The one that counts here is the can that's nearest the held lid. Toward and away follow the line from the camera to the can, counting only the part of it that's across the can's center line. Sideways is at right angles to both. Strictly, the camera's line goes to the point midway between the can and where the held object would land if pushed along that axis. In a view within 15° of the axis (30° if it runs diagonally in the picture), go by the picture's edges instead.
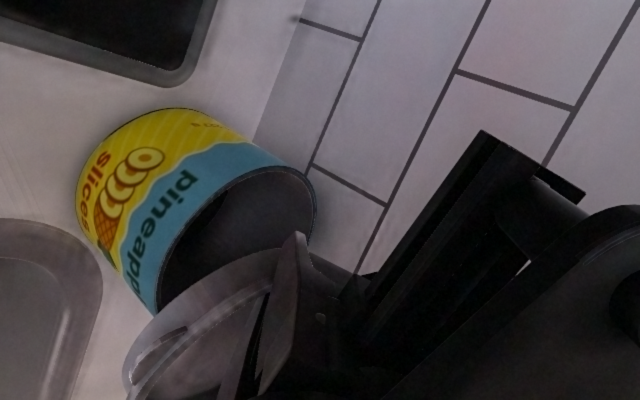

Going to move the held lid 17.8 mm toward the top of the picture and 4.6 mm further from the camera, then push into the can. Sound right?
No. Swing the held lid's rear end 11 deg toward the top of the picture, pivoting on its leading end. Then make that move, and push it straight in.
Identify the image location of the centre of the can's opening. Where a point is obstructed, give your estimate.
[247, 256]
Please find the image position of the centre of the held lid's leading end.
[232, 326]
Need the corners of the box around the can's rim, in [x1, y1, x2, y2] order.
[161, 171, 313, 334]
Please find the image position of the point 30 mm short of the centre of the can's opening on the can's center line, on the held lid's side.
[315, 313]
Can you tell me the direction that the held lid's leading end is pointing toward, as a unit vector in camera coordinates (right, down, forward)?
[-0.60, -0.61, 0.52]
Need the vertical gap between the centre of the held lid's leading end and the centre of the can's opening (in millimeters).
15.3
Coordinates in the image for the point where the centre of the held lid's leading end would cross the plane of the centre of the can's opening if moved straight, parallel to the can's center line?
[200, 294]
